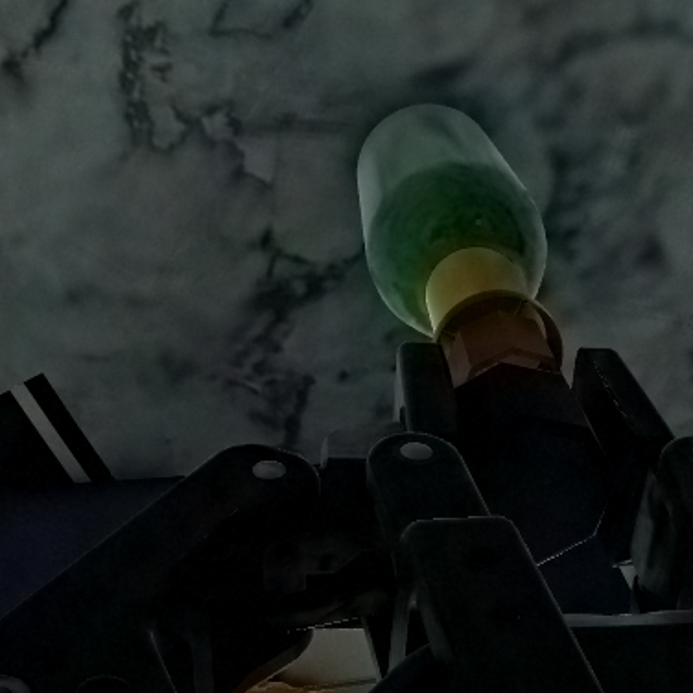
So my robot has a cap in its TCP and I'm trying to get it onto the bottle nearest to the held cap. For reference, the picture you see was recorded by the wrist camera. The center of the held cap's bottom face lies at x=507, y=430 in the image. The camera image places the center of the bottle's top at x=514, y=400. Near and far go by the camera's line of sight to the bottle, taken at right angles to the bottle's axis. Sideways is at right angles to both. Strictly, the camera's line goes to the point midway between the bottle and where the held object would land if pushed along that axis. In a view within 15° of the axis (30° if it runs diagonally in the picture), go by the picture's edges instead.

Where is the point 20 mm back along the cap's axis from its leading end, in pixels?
x=529, y=494
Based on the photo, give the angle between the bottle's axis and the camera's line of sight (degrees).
29°
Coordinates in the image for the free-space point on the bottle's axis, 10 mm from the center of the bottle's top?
x=524, y=426
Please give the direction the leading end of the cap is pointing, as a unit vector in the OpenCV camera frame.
[-0.04, -0.34, 0.94]
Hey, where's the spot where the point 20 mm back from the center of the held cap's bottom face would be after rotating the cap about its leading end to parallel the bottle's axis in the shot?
x=529, y=495
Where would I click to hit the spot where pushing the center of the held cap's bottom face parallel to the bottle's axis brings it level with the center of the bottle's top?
x=490, y=379
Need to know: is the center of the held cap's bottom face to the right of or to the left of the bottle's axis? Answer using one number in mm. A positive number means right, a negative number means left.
-2.9
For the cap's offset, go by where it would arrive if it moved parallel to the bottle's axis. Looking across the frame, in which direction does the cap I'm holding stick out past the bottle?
To the left.
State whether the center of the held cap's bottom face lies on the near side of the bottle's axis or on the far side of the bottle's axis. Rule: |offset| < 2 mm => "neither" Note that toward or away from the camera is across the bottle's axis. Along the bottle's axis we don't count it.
Near side
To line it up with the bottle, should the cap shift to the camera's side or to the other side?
the other side
